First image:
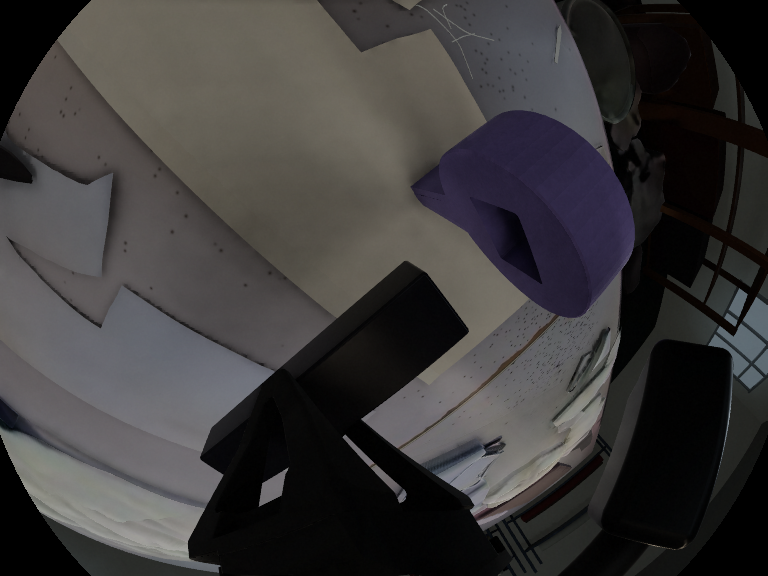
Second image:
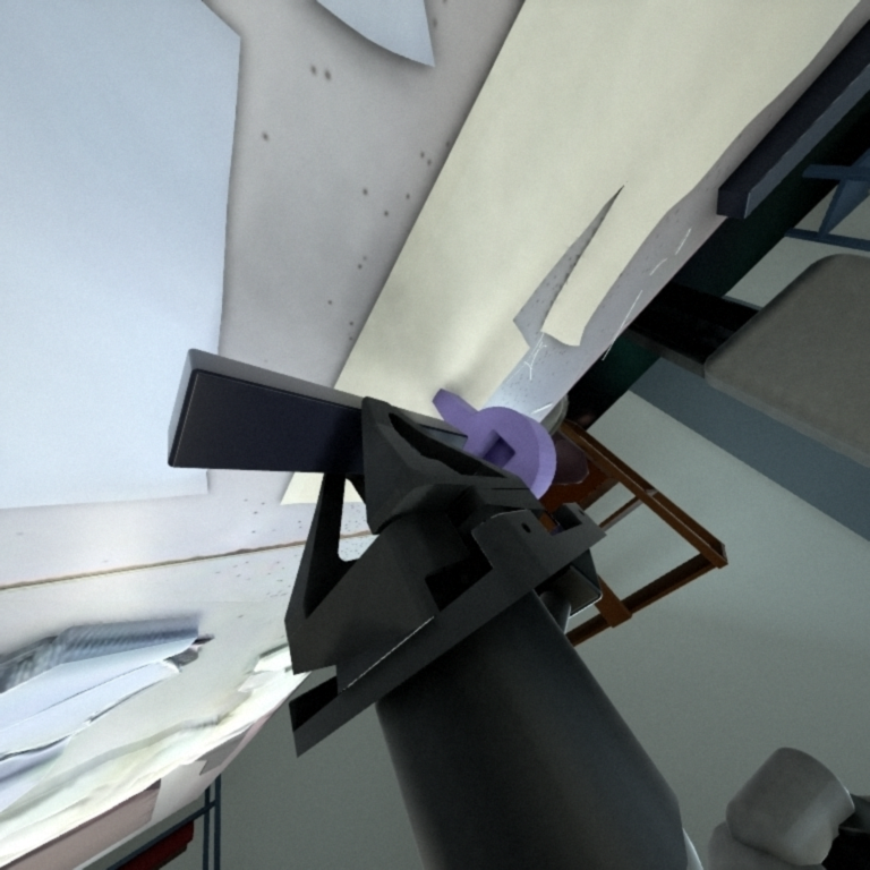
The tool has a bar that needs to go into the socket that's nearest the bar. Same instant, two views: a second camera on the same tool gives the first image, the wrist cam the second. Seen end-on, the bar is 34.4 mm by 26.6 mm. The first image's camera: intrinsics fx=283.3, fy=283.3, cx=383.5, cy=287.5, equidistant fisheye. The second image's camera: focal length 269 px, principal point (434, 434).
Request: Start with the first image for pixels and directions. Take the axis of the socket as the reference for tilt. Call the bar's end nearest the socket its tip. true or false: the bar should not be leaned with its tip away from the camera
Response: true

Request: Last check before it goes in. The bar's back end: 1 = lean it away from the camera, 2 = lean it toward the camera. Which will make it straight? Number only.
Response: 1

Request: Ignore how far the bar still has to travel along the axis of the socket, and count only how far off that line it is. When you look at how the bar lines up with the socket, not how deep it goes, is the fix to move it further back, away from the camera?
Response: No

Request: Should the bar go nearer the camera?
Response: Yes
